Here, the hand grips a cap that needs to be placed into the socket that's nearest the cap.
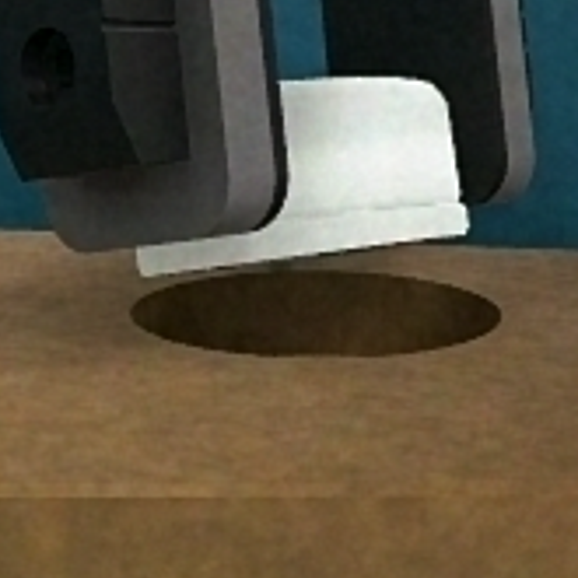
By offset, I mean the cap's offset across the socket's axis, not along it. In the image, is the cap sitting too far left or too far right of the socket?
Left

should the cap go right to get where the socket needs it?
yes

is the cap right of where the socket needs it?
no

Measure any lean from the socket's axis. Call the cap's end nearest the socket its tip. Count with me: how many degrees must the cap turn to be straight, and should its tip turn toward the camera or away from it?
11.4 degrees, away from the camera.

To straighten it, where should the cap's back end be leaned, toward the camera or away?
It should be leaned toward the camera.

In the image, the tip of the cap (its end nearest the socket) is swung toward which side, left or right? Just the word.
right

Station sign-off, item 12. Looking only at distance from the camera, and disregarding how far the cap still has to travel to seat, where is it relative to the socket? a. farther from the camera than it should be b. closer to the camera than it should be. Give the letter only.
b
